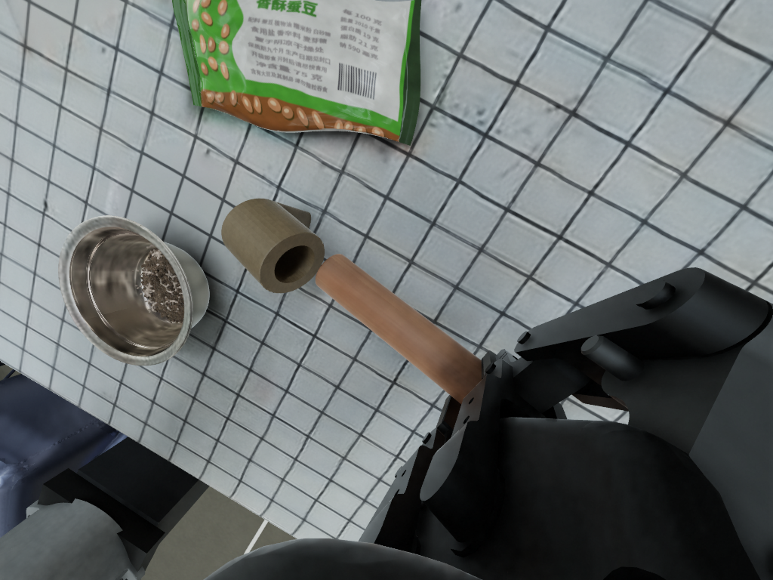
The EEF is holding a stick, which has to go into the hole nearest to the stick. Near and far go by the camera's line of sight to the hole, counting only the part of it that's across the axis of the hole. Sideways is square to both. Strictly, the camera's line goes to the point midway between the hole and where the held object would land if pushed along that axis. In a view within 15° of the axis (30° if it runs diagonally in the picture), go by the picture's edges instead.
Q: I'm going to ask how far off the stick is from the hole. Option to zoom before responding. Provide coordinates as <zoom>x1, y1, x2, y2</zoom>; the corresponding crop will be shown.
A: <zoom>220, 160, 430, 370</zoom>
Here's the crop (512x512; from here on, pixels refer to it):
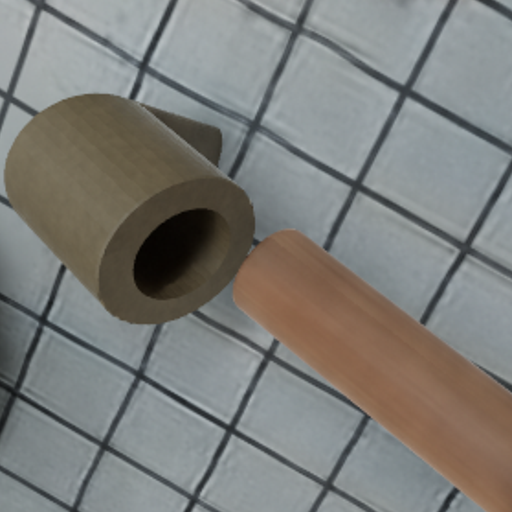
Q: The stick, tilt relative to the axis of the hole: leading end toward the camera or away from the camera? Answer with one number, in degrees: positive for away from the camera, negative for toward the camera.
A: -8
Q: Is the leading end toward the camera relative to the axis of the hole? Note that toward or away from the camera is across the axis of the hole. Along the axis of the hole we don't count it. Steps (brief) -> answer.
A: Leading end at x=265, y=266, hole at x=185, y=255
Gap along the axis ≈ 17.8 mm
Pushed straight in, it lands at x=224, y=229
Its miss has a component of 9.7 px away from the camera
Scale that way ≈ 2.41 px/mm
Offset = 9.7 / 2.41 = 4.0 mm
So: No
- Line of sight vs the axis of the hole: 51°
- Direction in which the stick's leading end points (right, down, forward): [-0.78, -0.60, 0.19]
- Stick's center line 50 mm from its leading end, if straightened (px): x=400, y=384
